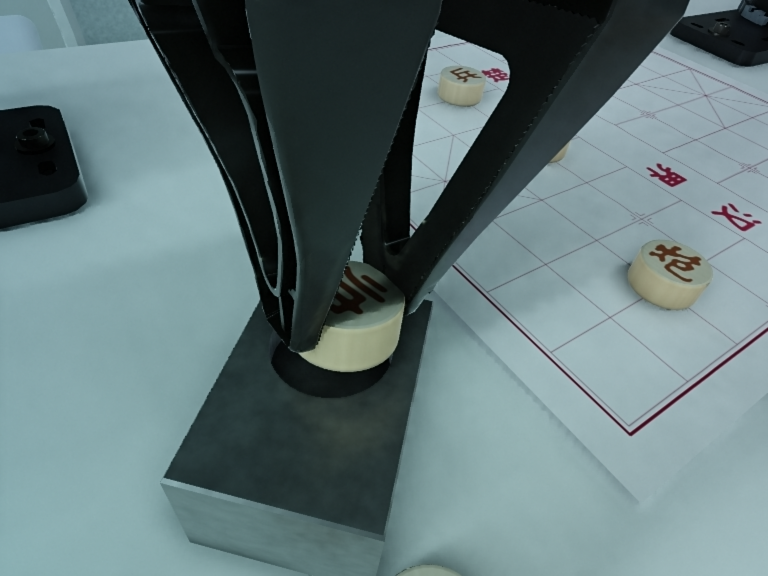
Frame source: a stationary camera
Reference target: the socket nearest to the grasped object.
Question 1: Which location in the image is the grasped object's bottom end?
[344, 334]
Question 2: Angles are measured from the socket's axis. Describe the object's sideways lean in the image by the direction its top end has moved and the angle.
Right, 2°
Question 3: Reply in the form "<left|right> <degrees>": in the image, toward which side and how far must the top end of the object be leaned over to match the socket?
left 2
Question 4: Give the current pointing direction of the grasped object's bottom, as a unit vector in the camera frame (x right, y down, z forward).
[-0.11, 0.80, 0.59]
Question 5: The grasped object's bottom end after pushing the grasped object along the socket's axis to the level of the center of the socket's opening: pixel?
[343, 348]
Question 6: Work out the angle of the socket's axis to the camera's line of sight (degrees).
38 deg
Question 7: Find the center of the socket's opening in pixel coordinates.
[331, 344]
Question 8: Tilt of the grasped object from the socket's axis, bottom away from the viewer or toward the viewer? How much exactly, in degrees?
toward, 9 deg
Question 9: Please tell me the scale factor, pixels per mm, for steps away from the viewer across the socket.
3.4
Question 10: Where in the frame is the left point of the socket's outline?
[269, 342]
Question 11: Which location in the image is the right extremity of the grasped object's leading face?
[397, 337]
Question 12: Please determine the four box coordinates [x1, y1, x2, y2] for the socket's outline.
[268, 300, 393, 397]
